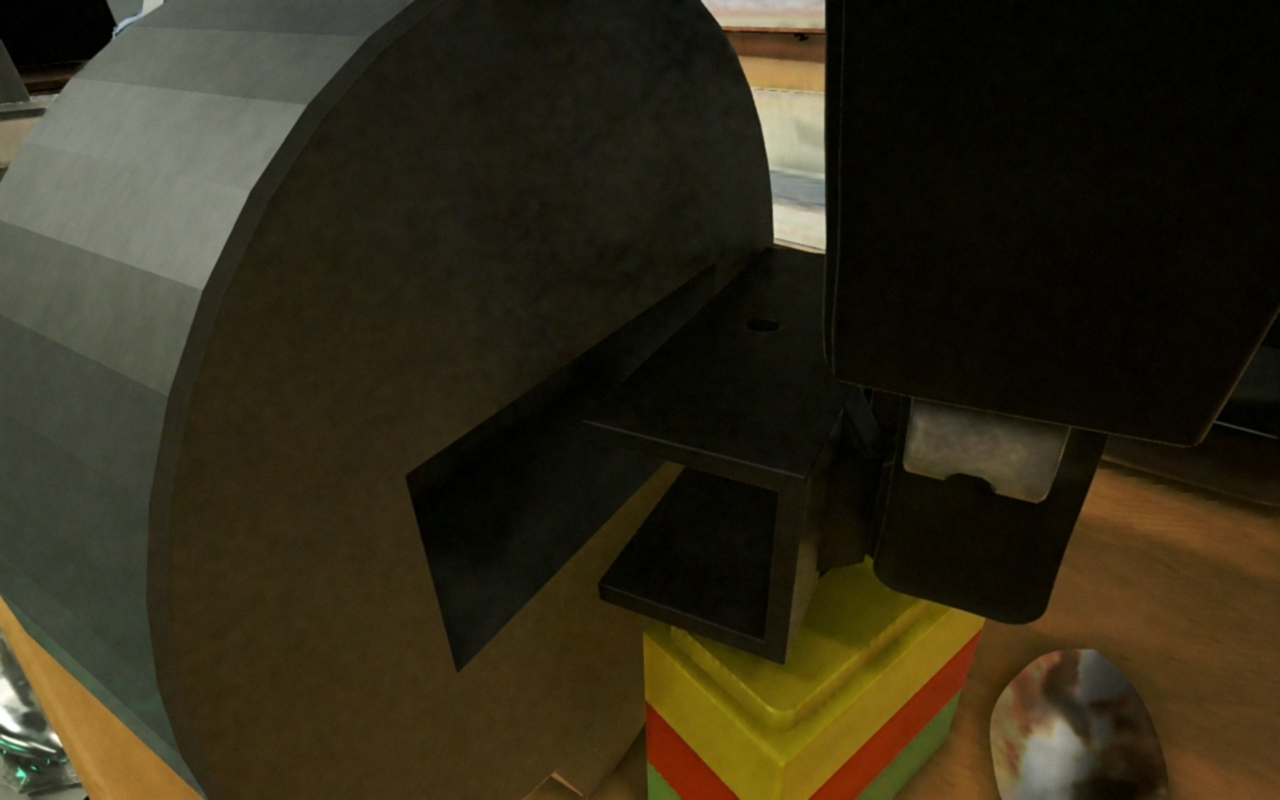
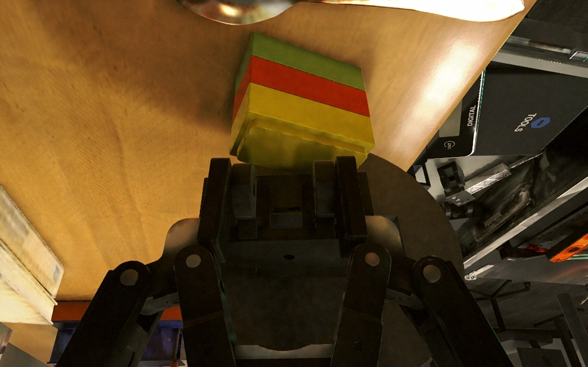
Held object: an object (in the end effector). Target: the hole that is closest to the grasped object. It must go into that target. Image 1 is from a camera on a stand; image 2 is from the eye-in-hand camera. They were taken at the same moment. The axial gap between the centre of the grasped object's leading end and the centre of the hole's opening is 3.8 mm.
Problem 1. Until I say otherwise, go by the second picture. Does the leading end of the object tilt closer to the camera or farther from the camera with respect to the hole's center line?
Farther
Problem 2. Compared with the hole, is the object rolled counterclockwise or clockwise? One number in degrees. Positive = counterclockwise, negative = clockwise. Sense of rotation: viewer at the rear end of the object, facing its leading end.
-0.3
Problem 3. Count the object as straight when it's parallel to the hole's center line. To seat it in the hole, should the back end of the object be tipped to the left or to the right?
right
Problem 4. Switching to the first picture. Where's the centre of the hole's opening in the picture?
(605, 435)
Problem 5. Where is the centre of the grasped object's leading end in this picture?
(690, 394)
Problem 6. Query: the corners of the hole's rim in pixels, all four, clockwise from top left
(405, 475), (716, 258), (711, 415), (455, 675)
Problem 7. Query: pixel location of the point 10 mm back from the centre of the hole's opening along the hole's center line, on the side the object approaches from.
(656, 453)
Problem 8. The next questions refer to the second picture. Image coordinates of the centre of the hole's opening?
(331, 244)
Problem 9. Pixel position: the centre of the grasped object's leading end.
(288, 236)
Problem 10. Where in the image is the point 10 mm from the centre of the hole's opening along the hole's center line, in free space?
(334, 236)
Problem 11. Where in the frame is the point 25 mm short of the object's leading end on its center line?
(286, 212)
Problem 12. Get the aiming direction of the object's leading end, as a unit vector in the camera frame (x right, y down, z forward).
[0.03, 0.57, 0.82]
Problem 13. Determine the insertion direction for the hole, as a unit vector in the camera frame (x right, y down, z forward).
[-0.07, 0.57, 0.82]
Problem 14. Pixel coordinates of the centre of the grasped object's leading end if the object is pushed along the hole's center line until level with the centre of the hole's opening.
(288, 239)
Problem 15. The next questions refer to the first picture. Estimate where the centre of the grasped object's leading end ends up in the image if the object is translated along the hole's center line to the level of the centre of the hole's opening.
(673, 389)
